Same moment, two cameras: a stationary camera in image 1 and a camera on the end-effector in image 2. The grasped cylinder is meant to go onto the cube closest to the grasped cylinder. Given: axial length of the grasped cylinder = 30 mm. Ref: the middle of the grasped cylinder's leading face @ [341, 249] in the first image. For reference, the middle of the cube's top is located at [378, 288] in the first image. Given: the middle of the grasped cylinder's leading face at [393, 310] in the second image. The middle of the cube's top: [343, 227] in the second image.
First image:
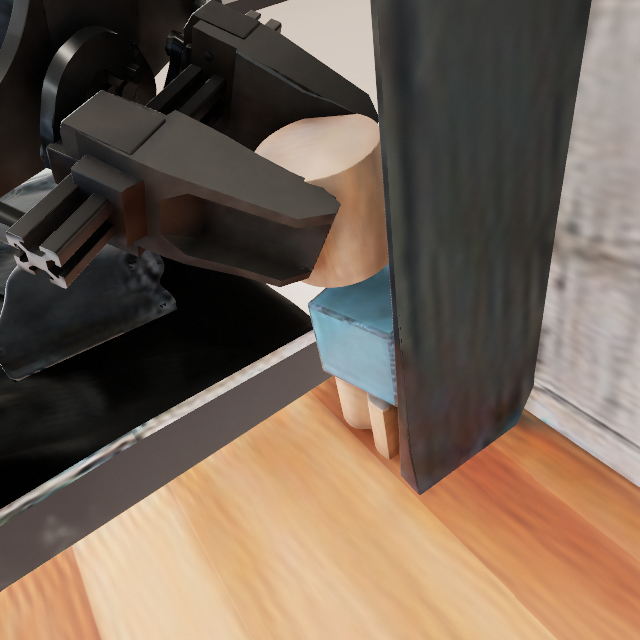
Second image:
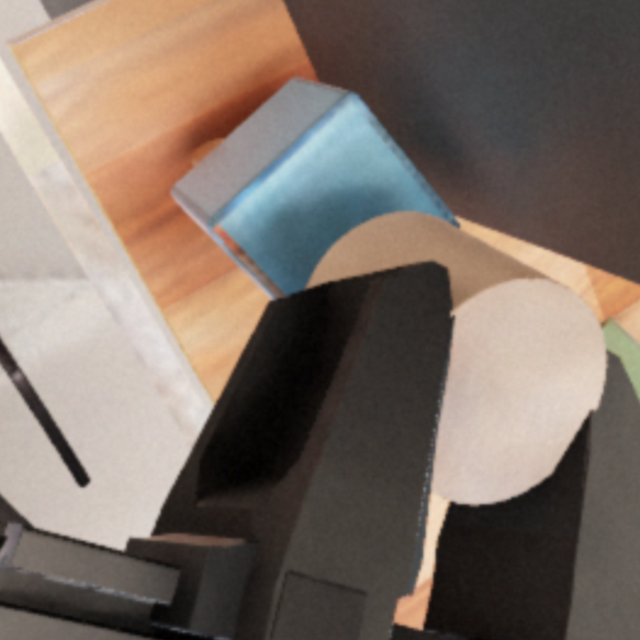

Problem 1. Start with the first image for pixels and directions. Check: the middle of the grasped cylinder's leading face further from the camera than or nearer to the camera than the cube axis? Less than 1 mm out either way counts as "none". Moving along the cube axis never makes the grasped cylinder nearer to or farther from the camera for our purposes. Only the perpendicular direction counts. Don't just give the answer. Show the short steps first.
The first image: leading end at [341, 249], cube at [378, 288]
The second image: leading end at [393, 310], cube at [343, 227]
Let g be the gap along the axis, d the offset away from the first image's camera, and s the offset to the right in the first image
s ≈ -8.3 mm
In the first image it looks 11.4 mm out along the axis: 0.79 g + 0.61 d + 0.02 s = 11.4
In the second image it looks 12.2 mm out along the axis: 0.41 g - 0.83 d - 0.39 s = 12.2
Solving: g = 16.6 mm, d = -2.6 mm
Answer: Nearer
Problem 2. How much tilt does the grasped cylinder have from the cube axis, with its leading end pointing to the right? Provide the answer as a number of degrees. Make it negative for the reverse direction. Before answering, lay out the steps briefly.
Leading end at [341, 249]
20 mm back along its center line: [324, 182]
If it were straight, that would be at [329, 178]
The difference has a component of 5.2 px to the left
At about 4.28 px/mm, that's 5.2 / 4.28 = 1.2 mm
Its rear end leans asin(1.2 / 20) = 3° that way, so its leading end points to the right
Answer: 3
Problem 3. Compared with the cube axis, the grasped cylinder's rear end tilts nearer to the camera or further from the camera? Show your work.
If it were straight, the grasped cylinder would be seen about 57° from end-on
It's seen about 52° from end-on
Its rear end leans 57 - 52 = 5° nearer to the camera, so its leading end points further from the camera
Answer: Nearer
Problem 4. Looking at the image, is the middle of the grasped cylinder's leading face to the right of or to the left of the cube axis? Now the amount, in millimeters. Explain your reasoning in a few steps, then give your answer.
Leading end at [341, 249], cube at [378, 288]
Gap along the axis ≈ 16.7 mm
Pushed straight on, it lands at [349, 299]
Its miss has a component of 29.4 px to the left
Scale that way ≈ 3.56 px/mm
Offset = 29.4 / 3.56 = 8.3 mm
Answer: Left, 8.3 mm
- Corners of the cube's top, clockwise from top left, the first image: [304, 303], [366, 248], [452, 274], [392, 339]
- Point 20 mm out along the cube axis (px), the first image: [370, 228]
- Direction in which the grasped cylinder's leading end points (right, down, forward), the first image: [0.23, 0.68, 0.70]
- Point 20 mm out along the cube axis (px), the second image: [394, 258]
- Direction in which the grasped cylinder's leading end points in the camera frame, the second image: [-0.49, -0.30, 0.82]
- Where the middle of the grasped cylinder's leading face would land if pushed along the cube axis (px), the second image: [352, 280]
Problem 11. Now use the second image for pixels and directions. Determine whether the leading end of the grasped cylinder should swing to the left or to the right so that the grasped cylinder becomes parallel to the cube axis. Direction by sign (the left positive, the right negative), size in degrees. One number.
-4
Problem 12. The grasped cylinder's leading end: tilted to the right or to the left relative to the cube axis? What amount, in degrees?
Left, 4°
